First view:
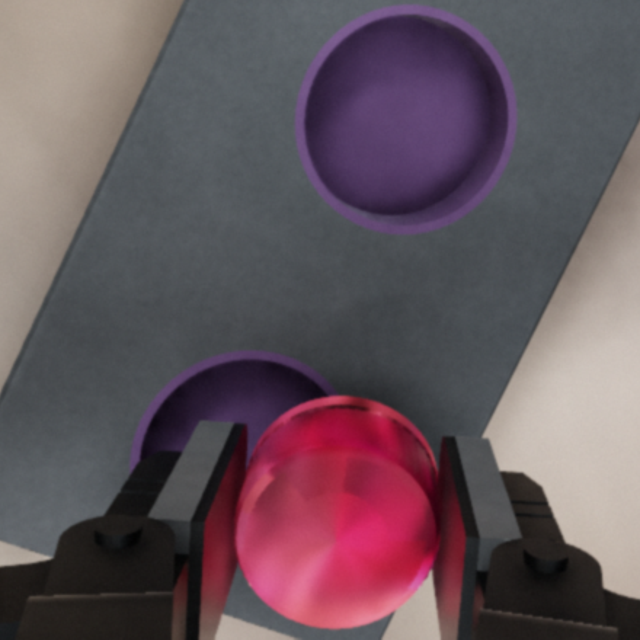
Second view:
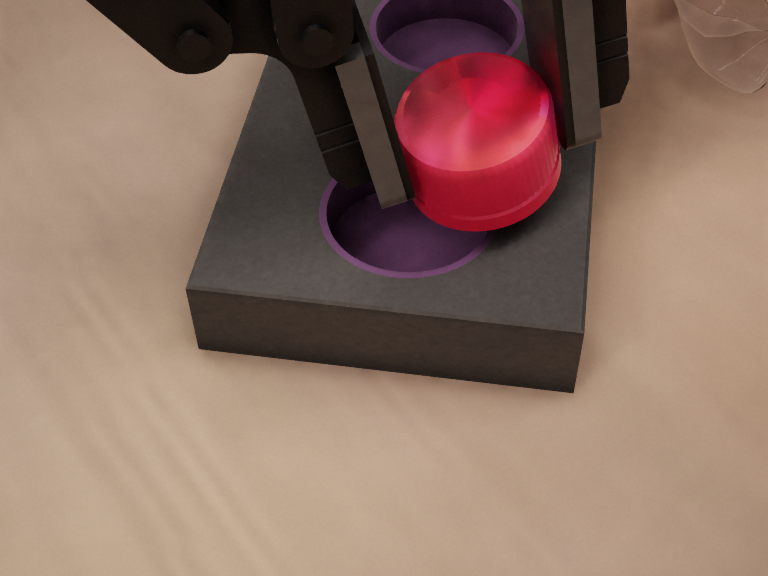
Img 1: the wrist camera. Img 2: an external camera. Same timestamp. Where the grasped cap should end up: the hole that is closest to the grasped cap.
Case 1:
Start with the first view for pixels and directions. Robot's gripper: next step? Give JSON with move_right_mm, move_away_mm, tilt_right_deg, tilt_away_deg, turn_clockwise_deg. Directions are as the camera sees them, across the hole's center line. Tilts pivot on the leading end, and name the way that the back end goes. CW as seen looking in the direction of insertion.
{"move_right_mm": -13.5, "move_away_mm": -5.4, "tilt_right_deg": 12, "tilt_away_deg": -1, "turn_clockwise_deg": 0}
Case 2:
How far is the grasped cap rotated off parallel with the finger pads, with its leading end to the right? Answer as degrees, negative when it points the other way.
+1
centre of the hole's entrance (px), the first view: (245, 459)
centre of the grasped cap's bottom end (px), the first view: (342, 485)
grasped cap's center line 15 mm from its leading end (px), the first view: (337, 536)
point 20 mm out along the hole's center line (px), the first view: (254, 513)
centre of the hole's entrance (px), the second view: (409, 209)
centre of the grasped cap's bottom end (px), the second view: (483, 168)
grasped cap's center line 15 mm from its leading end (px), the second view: (473, 116)
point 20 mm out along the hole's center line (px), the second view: (409, 132)
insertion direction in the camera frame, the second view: [0.02, 0.65, 0.76]
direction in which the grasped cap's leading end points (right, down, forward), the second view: [0.19, 0.55, 0.82]
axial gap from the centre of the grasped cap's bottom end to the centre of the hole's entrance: 9 mm
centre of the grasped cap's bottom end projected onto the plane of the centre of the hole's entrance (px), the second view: (481, 200)
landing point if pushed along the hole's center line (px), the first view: (333, 463)
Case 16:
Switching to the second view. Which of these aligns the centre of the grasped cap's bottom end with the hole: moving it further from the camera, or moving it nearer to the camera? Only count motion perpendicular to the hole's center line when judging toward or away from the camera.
nearer
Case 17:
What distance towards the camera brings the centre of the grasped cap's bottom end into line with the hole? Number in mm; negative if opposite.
+3
